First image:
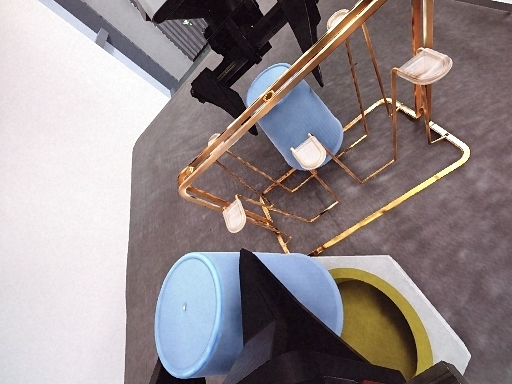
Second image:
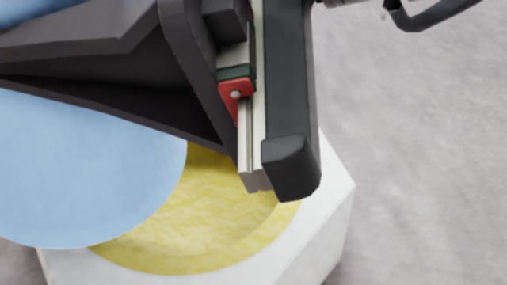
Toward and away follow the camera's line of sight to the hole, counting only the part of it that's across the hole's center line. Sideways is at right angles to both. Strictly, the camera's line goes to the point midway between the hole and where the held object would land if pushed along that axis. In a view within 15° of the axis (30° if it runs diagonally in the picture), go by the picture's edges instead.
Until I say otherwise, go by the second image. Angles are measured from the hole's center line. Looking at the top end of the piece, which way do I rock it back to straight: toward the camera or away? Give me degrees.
Away from the camera, 3°
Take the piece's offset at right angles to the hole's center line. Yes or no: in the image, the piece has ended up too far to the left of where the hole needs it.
Yes
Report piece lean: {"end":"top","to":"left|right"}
{"end":"top","to":"left"}
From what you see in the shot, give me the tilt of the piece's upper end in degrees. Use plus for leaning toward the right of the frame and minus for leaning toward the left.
-2°
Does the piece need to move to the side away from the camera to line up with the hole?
Yes
